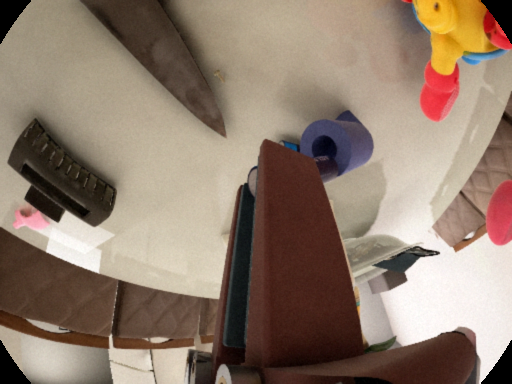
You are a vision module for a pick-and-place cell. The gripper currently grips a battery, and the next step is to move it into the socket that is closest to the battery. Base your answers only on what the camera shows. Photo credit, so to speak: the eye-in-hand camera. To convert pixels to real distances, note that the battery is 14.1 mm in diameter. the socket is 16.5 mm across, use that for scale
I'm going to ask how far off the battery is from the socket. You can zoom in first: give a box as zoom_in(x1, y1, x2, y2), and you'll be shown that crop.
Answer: zoom_in(270, 110, 380, 220)
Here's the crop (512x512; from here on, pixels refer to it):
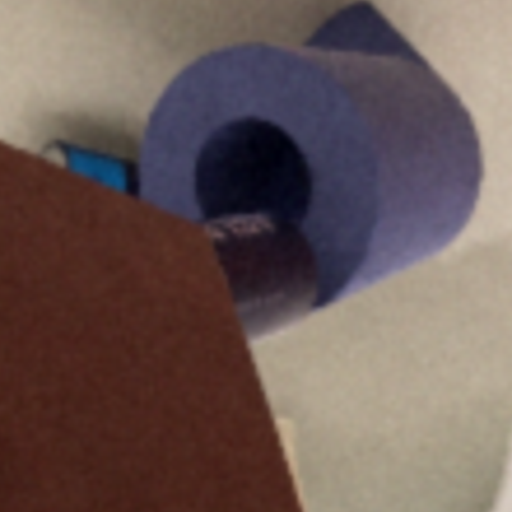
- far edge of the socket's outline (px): (197, 200)
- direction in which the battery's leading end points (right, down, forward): [0.76, -0.20, 0.62]
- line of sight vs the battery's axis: 30.5 degrees
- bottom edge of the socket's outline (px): (268, 250)

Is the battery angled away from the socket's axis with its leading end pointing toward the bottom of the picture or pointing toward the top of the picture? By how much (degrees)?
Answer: 3.1 degrees down

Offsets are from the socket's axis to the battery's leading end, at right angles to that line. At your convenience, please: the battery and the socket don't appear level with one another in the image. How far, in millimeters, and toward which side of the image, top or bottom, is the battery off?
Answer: Toward the bottom, 11 mm

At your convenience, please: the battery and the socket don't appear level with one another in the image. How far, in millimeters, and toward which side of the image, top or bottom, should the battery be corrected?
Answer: Toward the top, 11 mm
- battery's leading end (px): (266, 274)
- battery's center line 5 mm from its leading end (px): (244, 279)
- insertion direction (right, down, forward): [0.73, -0.25, 0.64]

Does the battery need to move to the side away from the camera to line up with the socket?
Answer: Yes

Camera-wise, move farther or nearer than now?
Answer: Farther
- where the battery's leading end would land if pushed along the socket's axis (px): (294, 264)
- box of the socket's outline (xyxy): [194, 117, 311, 251]
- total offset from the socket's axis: 11 mm
